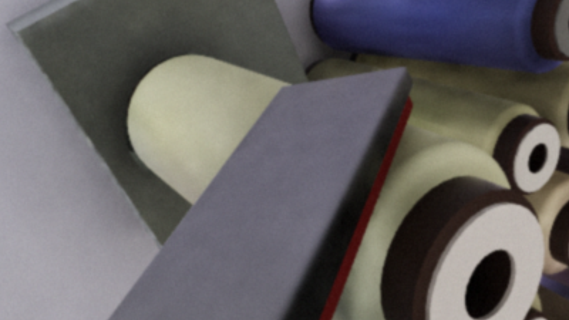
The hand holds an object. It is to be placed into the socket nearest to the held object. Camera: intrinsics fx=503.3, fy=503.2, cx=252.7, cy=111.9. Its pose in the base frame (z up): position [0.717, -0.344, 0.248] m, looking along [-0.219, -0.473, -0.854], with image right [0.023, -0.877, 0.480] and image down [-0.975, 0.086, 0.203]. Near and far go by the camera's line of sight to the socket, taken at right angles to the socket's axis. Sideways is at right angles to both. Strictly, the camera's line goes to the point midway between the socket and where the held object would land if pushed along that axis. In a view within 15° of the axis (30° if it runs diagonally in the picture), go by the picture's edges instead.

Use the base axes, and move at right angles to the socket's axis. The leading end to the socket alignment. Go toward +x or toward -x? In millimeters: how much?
3.6 mm -x

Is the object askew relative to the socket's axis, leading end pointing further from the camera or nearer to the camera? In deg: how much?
1° further

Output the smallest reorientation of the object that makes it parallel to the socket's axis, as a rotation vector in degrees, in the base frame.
[0, -1, 0]

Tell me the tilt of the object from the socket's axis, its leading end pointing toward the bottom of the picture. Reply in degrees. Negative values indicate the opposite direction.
+1

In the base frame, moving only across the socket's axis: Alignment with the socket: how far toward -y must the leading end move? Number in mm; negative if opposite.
+4.5

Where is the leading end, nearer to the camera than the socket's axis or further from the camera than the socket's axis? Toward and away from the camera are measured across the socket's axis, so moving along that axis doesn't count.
Nearer

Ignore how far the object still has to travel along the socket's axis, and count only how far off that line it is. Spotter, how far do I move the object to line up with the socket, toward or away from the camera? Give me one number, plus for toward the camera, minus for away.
-5.8 mm

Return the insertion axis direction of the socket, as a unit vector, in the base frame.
[0.00, 0.00, -1.00]

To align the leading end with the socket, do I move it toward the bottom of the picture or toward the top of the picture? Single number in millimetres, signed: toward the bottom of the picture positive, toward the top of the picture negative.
+0.5

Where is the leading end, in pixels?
(183, 114)

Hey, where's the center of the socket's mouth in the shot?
(189, 119)

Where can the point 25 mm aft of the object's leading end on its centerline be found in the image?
(212, 129)

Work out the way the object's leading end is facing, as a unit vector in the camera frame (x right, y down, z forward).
[-0.47, -0.19, 0.86]

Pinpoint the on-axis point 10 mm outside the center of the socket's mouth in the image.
(200, 125)

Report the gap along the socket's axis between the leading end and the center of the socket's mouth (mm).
5.4

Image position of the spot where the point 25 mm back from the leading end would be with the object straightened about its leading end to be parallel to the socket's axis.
(213, 131)

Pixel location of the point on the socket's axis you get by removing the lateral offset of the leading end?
(195, 122)

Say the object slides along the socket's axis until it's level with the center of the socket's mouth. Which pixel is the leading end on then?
(177, 110)

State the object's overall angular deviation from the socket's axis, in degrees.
1
